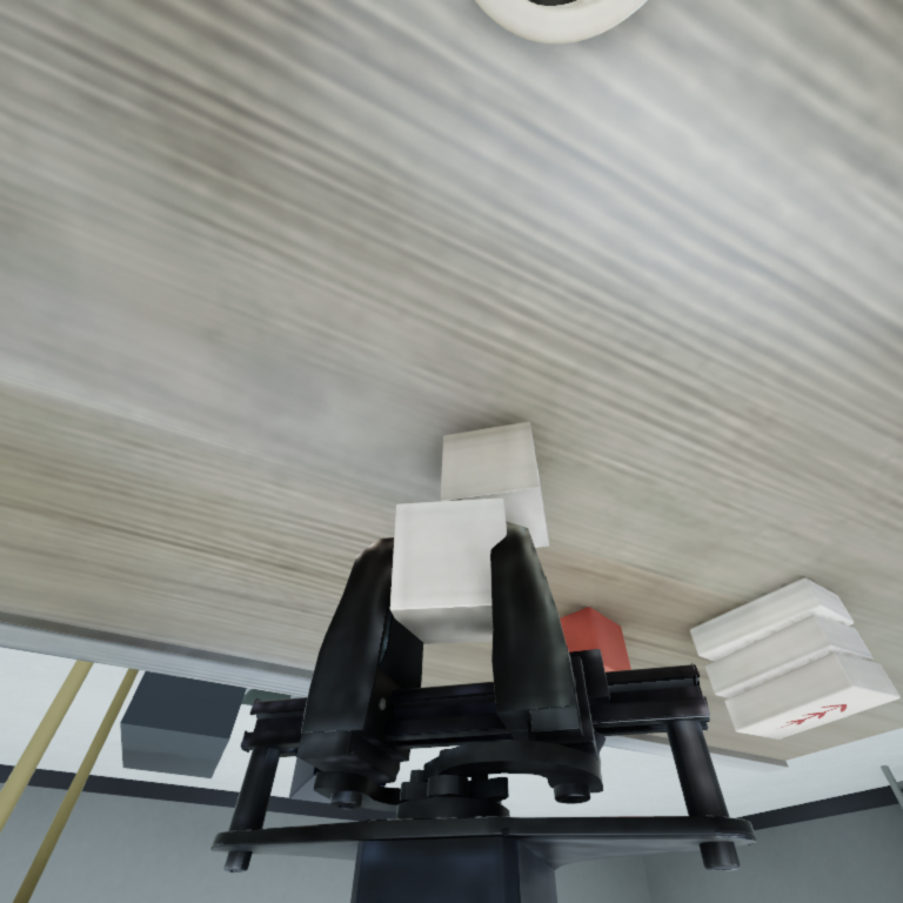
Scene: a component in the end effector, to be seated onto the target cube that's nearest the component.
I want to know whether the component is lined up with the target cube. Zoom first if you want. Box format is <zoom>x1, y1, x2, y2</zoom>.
<zoom>230, 370, 570, 710</zoom>
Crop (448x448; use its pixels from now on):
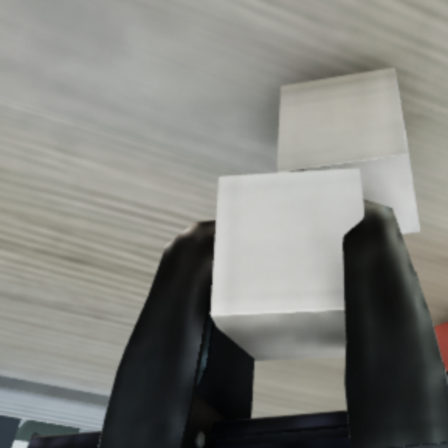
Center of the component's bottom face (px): (294, 205)
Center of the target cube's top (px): (351, 204)
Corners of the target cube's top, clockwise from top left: (275, 172), (408, 154), (421, 232), (303, 246)
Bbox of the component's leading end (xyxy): [218, 166, 360, 237]
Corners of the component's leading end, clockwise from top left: (218, 175), (360, 166), (360, 230), (239, 237)
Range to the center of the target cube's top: 14.8 cm
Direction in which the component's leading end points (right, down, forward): [-0.02, -0.80, 0.60]
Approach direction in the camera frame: [0.02, -0.69, 0.72]
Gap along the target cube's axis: 4.5 mm
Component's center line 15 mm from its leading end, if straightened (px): (293, 265)
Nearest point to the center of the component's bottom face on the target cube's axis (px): (352, 220)
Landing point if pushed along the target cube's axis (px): (294, 188)
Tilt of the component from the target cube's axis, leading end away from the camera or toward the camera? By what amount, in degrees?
Toward, 9 deg
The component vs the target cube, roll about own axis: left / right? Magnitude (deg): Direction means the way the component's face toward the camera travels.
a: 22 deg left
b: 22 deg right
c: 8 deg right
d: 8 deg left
c
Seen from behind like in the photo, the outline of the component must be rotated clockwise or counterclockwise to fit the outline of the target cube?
counterclockwise
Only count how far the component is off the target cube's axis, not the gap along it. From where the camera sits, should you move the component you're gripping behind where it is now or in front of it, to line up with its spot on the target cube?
Behind
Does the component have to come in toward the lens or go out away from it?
out
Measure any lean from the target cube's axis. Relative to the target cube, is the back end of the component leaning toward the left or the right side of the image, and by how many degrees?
Toward the right side, 2 degrees
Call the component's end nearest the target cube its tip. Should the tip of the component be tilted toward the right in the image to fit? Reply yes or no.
yes
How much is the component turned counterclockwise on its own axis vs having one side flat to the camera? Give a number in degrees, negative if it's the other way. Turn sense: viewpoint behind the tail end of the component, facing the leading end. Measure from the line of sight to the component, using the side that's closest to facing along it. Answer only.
4
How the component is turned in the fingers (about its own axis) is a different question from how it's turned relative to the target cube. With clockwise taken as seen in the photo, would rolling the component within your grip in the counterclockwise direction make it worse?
No
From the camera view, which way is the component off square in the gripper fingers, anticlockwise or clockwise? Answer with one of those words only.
clockwise
